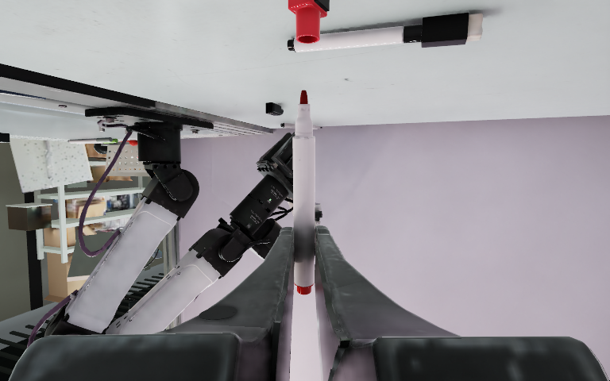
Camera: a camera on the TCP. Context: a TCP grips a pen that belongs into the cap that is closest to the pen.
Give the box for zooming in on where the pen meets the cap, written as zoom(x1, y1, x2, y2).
zoom(210, 10, 400, 200)
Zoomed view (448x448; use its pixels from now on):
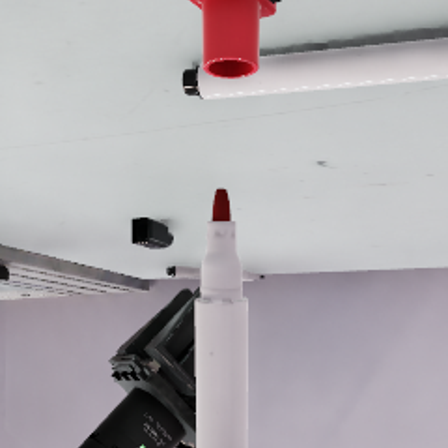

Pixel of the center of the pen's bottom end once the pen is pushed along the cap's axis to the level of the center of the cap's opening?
(221, 68)

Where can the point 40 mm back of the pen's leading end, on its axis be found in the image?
(222, 422)

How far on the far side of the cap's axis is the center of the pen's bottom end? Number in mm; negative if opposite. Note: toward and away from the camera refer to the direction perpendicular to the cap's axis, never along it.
0.0

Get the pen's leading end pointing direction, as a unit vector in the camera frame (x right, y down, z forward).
[0.00, -0.96, -0.28]

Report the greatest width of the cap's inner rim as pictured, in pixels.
45 px

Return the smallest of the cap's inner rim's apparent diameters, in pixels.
17 px

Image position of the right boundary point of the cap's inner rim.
(253, 68)

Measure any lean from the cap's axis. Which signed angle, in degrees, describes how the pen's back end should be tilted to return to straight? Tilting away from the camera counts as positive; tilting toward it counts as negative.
-12°

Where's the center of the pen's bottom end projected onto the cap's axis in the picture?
(230, 188)

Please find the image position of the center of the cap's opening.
(230, 68)

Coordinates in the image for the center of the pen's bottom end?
(221, 188)

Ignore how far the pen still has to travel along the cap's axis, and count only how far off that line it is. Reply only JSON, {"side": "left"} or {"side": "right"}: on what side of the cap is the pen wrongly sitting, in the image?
{"side": "left"}

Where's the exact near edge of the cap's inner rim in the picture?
(230, 59)

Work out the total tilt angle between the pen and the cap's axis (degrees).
12 deg
